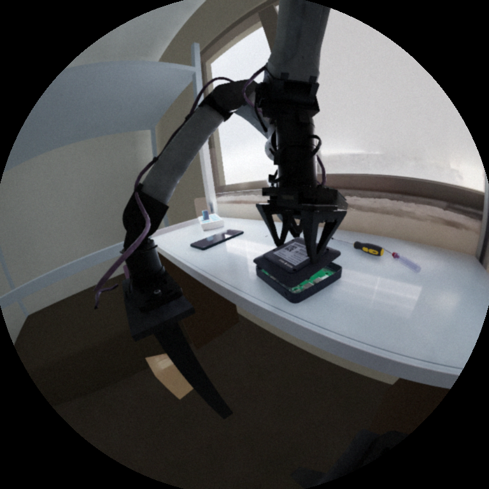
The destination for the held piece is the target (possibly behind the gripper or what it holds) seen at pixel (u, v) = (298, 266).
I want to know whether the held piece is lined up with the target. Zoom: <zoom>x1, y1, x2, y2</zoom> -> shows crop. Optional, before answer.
<zoom>190, 180, 360, 350</zoom>
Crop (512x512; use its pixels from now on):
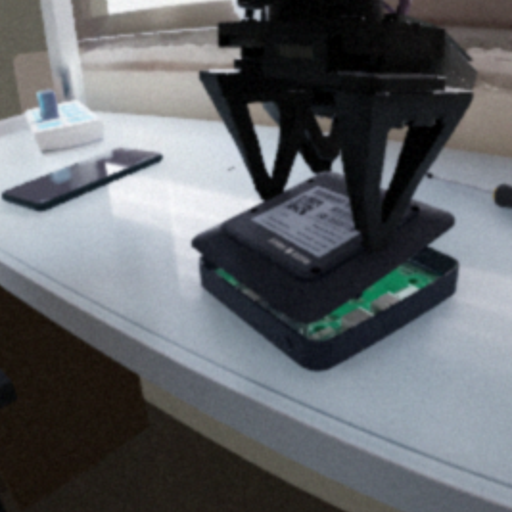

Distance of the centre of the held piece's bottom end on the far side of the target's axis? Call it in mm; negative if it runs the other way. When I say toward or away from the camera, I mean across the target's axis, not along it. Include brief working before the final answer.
Bottom at (320, 237), target at (327, 261)
Gap along the axis ≈ 16.3 mm
Pushed straight in, it lands at (320, 264)
Its miss has a component of 2.9 px nearer to the camera
Scale that way ≈ 0.87 px/mm
Offset = 2.9 / 0.87 = 3.3 mm
Answer: -3.3

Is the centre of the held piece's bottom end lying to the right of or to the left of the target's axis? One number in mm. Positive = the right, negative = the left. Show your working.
Bottom at (320, 237), target at (327, 261)
Gap along the axis ≈ 16.3 mm
Pushed straight in, it lands at (320, 264)
Its miss has a component of 7.4 px to the left
Scale that way ≈ 1.82 px/mm
Offset = 7.4 / 1.82 = 4.1 mm
Answer: -4.1

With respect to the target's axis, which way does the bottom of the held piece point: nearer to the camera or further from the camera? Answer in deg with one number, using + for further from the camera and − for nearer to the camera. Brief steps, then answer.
If it were straight, the held piece would be seen about 64° from end-on
It's seen about 59° from end-on
Its rear end leans 64 - 59 = 5° nearer to the camera, so its bottom points further from the camera
Answer: +5

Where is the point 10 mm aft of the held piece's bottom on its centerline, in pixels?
(317, 220)

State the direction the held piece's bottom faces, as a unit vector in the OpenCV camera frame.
[0.26, 0.88, 0.39]

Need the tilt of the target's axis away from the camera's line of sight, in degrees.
62 degrees
